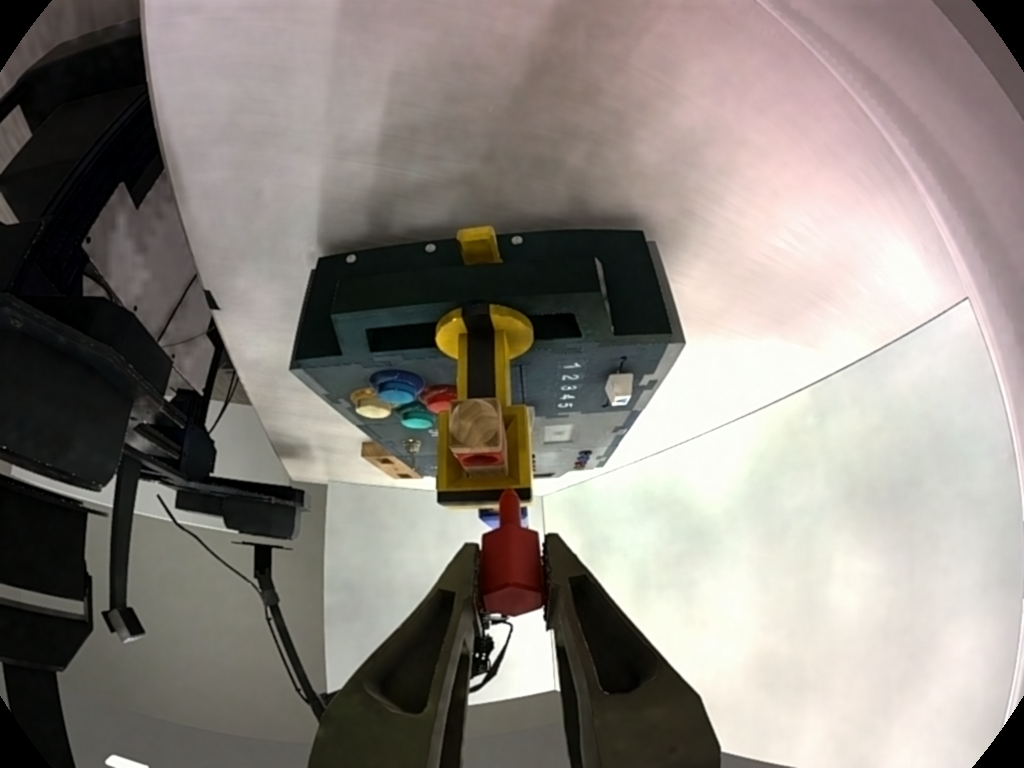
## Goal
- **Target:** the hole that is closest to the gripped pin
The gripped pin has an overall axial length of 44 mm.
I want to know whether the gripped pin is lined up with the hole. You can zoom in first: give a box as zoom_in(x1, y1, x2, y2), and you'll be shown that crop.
zoom_in(400, 420, 570, 590)
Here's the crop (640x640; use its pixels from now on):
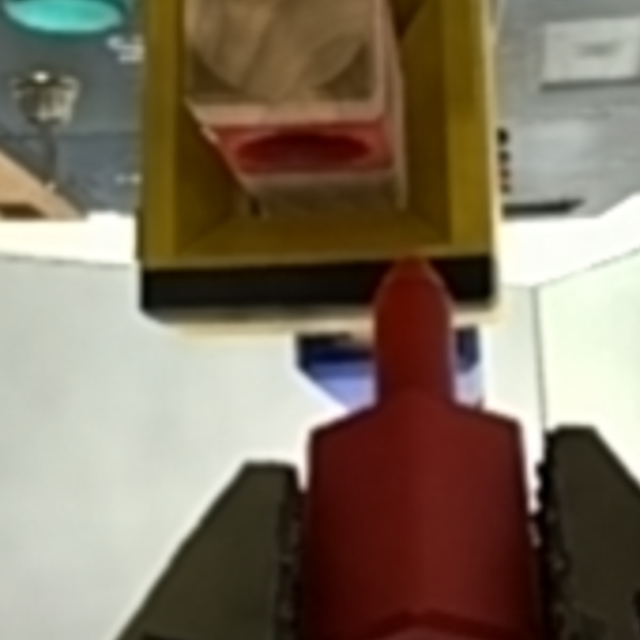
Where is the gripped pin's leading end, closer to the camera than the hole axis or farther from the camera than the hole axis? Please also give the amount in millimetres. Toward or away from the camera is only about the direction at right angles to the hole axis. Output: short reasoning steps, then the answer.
Leading end at (411, 266), hole at (302, 149)
Gap along the axis ≈ 10.7 mm
Pushed straight in, it lands at (407, 153)
Its miss has a component of 5.9 px farther from the camera
Scale that way ≈ 2.54 px/mm
Offset = 5.9 / 2.54 = 2.3 mm
=> Farther, 2.3 mm
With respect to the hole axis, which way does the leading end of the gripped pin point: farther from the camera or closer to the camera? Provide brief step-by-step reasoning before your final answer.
If it were straight, the gripped pin would be seen about 81° from end-on
It's seen about 45° from end-on
Its rear end leans 81 - 45 = 36° closer to the camera, so its leading end points farther from the camera
=> Farther
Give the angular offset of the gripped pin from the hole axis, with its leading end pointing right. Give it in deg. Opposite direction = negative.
+1
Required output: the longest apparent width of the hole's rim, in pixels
127 px
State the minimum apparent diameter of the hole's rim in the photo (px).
30 px
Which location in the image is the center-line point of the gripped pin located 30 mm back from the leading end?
(419, 534)
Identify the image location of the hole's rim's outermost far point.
(304, 164)
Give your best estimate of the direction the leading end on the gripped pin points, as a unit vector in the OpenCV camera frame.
[-0.03, -0.50, 0.87]
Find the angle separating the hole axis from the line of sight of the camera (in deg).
76 degrees
